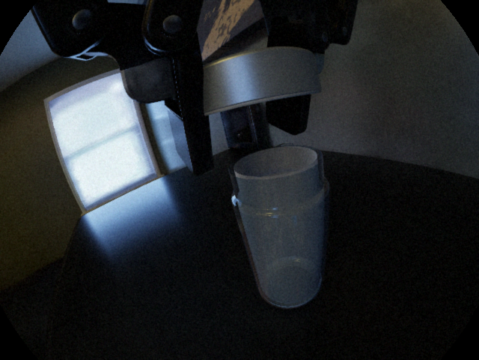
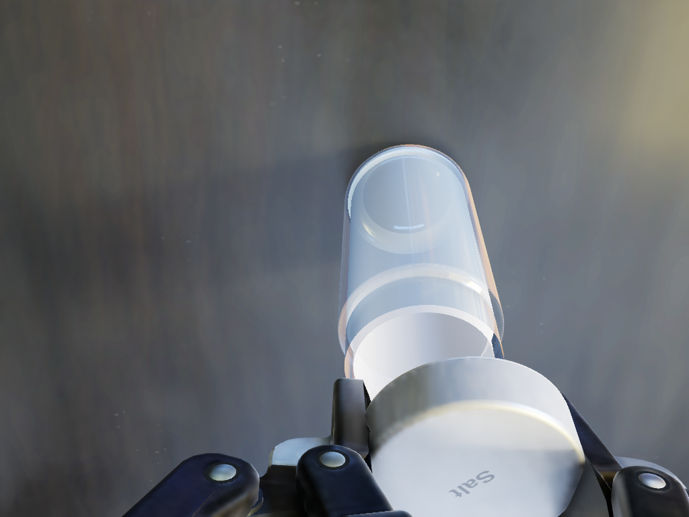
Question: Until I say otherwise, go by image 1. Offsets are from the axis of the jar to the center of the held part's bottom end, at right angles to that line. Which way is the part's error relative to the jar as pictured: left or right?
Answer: Left

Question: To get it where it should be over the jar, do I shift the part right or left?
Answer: right

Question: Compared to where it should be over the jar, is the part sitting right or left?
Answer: left

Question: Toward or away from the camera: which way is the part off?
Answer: Toward the camera
